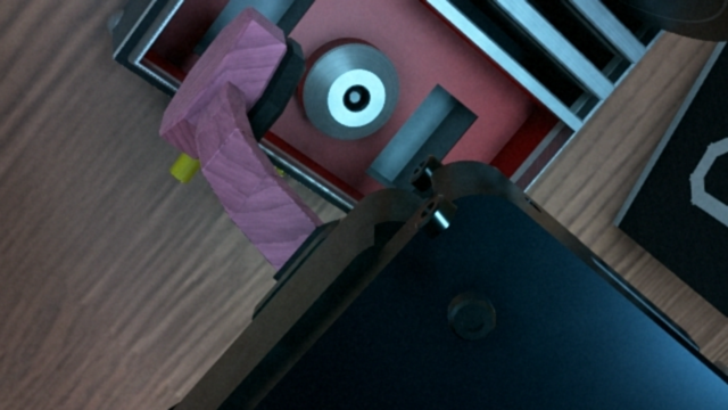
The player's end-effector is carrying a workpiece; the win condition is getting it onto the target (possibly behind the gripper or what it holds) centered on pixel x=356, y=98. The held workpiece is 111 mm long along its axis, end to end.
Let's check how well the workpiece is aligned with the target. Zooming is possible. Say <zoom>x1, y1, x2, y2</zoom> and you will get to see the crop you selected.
<zoom>160, 0, 550, 390</zoom>
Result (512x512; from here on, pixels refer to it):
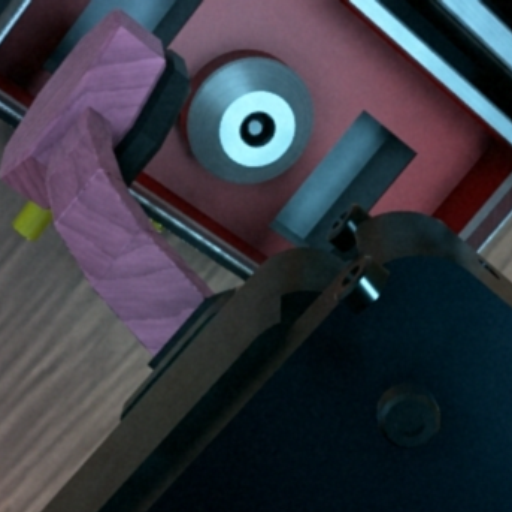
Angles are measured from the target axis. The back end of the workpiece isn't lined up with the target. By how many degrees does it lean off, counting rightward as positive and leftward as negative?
-8°
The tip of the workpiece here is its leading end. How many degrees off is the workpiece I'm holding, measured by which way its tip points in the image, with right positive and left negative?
8°
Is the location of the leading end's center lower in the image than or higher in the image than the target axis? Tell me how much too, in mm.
lower, 7.1 mm
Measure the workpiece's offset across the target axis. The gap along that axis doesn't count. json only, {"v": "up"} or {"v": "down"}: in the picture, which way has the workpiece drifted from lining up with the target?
{"v": "down"}
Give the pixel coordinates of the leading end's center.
[229, 192]
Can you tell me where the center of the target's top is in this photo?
[257, 129]
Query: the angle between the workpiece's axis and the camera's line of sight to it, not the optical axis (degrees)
22°
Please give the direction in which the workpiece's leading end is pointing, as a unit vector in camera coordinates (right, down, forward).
[-0.14, -0.42, 0.90]
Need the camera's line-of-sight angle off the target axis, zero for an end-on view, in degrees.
24°
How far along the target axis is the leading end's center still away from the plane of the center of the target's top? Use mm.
26.8 mm
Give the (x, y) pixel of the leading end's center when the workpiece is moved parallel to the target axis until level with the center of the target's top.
[206, 158]
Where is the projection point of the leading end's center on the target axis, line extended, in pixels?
[284, 161]
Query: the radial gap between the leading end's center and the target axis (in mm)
16.6 mm
